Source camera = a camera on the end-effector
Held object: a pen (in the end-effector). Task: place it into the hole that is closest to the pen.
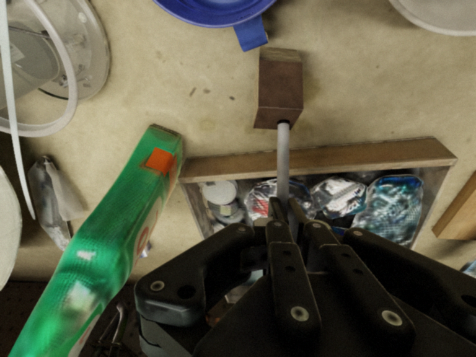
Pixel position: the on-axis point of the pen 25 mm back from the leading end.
(283, 157)
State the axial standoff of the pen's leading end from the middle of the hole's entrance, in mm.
0.8
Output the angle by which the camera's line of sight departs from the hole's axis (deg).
64
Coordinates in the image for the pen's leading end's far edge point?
(283, 126)
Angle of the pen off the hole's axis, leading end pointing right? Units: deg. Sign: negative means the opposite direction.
1
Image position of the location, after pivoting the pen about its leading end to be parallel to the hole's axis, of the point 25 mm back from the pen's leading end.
(283, 157)
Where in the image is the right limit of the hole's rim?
(289, 122)
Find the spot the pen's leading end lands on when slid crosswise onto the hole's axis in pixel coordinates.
(283, 123)
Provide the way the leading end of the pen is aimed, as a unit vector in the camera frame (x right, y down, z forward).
[0.04, -0.98, 0.19]
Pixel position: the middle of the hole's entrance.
(283, 122)
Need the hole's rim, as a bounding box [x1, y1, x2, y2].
[277, 119, 289, 125]
